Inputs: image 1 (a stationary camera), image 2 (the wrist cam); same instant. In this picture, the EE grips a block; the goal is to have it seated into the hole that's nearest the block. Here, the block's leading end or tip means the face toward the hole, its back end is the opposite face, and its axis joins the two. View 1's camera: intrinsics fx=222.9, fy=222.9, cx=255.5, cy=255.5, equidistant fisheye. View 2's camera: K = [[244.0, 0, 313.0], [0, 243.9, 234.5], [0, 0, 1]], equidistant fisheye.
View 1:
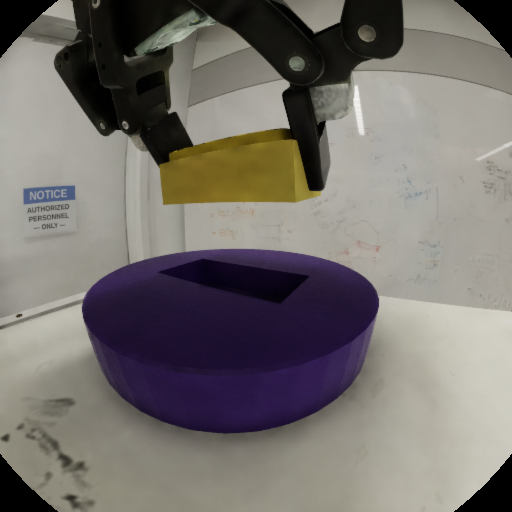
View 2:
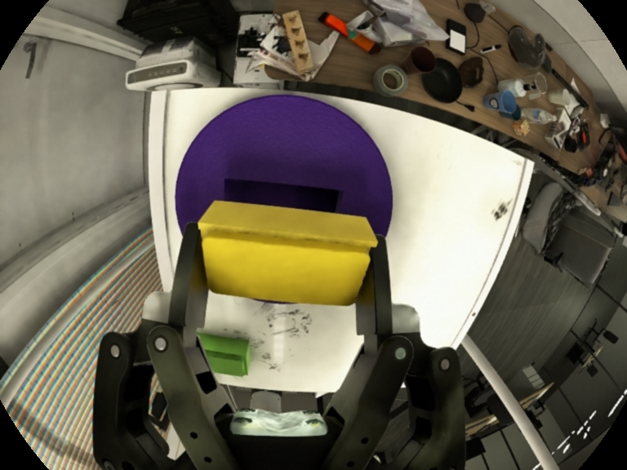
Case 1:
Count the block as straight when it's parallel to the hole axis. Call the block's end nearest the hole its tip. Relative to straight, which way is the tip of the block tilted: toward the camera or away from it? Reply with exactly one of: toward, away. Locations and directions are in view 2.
toward
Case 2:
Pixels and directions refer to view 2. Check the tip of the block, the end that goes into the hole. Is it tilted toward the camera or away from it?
Toward the camera
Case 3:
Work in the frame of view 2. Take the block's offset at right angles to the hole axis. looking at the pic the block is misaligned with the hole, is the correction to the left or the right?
to the left
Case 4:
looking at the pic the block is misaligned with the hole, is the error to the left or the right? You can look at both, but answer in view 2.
to the right
